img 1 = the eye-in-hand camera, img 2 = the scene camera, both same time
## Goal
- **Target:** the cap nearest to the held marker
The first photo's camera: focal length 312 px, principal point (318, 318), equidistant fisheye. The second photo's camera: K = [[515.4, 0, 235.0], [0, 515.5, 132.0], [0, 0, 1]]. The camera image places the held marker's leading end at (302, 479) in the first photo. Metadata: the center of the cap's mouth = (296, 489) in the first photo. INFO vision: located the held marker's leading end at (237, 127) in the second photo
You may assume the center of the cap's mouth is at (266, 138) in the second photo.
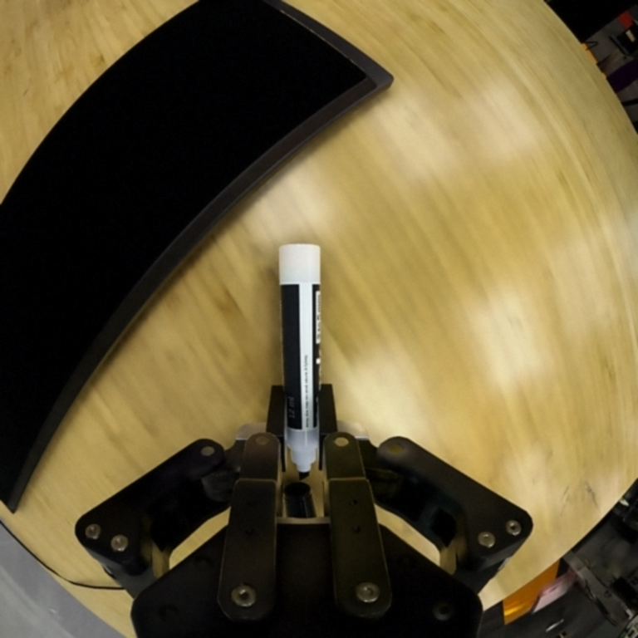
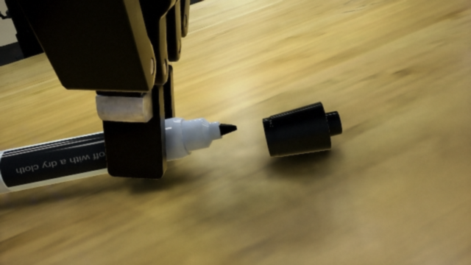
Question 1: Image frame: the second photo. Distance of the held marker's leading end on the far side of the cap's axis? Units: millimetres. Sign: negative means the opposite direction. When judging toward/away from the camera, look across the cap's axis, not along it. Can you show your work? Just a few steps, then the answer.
The second photo: leading end at (237, 127), cap at (266, 138)
The first photo: leading end at (302, 479), cap at (296, 489)
Let g be the gap along the axis, d the offset away from the second photo's camera, and s the offset downward in the second photo
s ≈ -6.5 mm
In the second photo it looks 10.0 mm out along the axis: 1.0 g - 0.02 d = 10.0
In the first photo it looks 3.7 mm across the axis (right is positive): 0.95 d - 0.31 s = 3.7
Solving: g = 10.0 mm, d = 1.8 mm
Final answer: 1.8
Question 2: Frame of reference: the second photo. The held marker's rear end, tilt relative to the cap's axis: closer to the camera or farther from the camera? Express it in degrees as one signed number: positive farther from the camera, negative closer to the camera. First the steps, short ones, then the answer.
Leading end at (237, 127)
50 mm back along its center line: (116, 150)
If it were straight, that would be at (113, 153)
The difference has a component of 3.2 px farther from the camera
At about 0.8 px/mm, that's 3.2 / 0.8 = 4.0 mm
Its rear end leans asin(4.0 / 50) = 5° that way, so its leading end points closer to the camera
Final answer: 5
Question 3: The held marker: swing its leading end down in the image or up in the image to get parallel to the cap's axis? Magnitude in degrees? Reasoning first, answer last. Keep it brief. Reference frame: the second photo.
Leading end at (237, 127)
50 mm back along its center line: (116, 150)
If it were straight, that would be at (113, 153)
The difference has a component of 3.1 px up in the image
At about 2.51 px/mm, that's 3.1 / 2.51 = 1.2 mm
Its rear end leans asin(1.2 / 50) = 1° that way, so its leading end points down in the image
Final answer: Up, 1 deg
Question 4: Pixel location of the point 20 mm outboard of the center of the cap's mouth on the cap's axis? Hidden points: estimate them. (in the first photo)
(292, 459)
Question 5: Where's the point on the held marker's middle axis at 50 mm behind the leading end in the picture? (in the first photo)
(299, 388)
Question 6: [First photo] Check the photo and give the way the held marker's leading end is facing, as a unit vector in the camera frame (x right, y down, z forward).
[0.01, 1.00, 0.09]
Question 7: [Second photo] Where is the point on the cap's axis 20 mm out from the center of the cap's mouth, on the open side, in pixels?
(215, 149)
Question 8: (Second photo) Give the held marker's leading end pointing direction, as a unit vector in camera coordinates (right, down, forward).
[0.97, -0.19, -0.16]
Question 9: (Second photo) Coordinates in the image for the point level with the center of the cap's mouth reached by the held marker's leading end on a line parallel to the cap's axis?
(262, 121)
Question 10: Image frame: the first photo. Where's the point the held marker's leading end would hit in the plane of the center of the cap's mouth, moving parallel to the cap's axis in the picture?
(304, 494)
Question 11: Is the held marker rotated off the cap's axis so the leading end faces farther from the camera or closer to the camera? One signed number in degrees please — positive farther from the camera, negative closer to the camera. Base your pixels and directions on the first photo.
0
